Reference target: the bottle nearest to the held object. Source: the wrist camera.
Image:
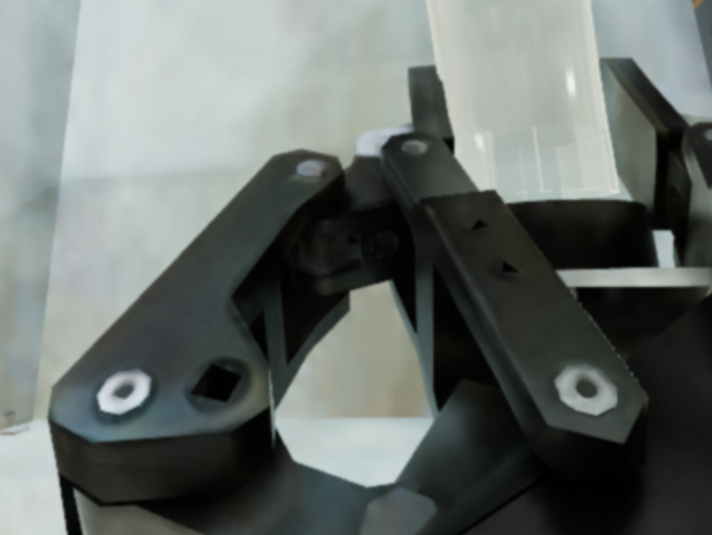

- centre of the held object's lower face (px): (542, 213)
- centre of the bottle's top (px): (532, 197)
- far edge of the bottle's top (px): (533, 202)
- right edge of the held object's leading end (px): (648, 207)
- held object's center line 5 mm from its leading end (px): (546, 239)
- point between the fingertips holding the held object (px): (516, 99)
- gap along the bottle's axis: 3 mm
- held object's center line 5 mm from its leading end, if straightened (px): (546, 239)
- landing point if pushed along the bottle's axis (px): (540, 196)
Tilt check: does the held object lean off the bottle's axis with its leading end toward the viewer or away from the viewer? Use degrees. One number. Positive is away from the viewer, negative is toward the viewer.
4
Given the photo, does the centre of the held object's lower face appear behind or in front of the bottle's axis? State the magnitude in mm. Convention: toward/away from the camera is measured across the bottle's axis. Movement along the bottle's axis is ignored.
Can't tell exactly from this view: probably between 10 mm in front and 15 mm behind. I'd look again from closer, or from another side.
